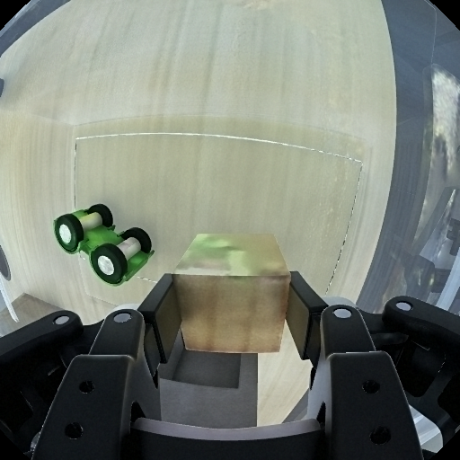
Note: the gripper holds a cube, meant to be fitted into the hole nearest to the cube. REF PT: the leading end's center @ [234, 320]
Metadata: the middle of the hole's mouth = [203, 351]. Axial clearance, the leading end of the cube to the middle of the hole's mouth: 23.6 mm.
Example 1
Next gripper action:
Move the cube 20.8 mm left and 3.0 mm towards the camera. Then push it straight in.
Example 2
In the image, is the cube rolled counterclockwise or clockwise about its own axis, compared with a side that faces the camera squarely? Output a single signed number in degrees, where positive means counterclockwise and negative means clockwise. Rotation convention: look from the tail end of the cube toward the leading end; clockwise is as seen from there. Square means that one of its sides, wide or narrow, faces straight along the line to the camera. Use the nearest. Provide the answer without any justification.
-3
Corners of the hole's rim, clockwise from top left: [178, 322], [243, 327], [238, 388], [154, 376]
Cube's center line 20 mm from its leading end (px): [234, 293]
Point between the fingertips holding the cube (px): [231, 292]
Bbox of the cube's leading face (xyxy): [185, 295, 279, 353]
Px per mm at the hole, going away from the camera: 1.1
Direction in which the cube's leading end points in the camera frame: [0.02, 0.96, 0.29]
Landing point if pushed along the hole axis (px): [234, 346]
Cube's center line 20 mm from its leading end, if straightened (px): [234, 293]
